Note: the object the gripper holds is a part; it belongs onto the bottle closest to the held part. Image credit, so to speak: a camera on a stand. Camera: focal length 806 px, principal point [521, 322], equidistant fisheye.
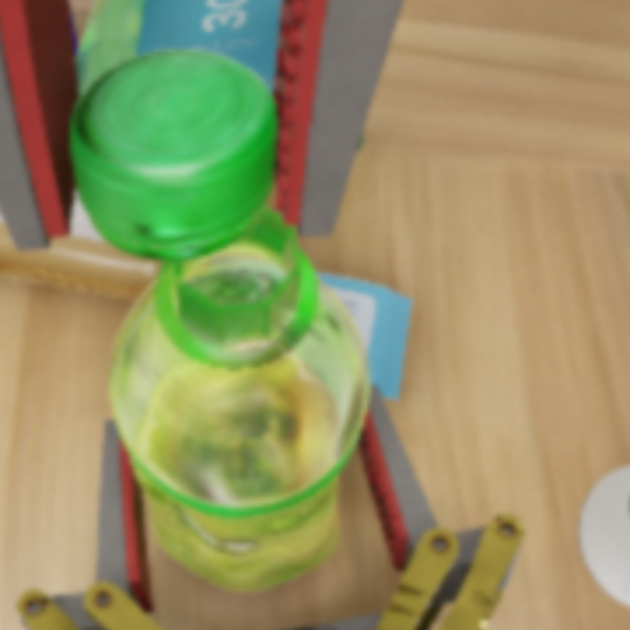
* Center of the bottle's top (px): [235, 254]
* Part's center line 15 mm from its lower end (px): [172, 113]
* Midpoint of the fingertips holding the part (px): [173, 165]
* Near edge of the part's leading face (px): [178, 262]
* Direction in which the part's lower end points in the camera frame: [-0.26, 0.60, 0.76]
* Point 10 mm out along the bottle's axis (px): [235, 223]
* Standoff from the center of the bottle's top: 24.1 mm
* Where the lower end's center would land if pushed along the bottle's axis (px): [186, 272]
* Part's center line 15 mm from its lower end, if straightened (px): [171, 127]
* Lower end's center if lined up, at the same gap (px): [235, 172]

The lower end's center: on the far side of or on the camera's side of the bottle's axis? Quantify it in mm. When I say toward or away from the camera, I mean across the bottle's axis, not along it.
Camera's side, 2.9 mm

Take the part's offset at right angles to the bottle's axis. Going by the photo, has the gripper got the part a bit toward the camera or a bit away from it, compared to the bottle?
A bit toward the camera, 2.9 mm.

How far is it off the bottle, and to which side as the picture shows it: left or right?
9.2 mm to the left

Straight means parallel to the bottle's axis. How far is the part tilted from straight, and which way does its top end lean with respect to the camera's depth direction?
10 degrees, top end away from the camera

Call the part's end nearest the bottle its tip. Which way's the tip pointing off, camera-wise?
Toward the camera.
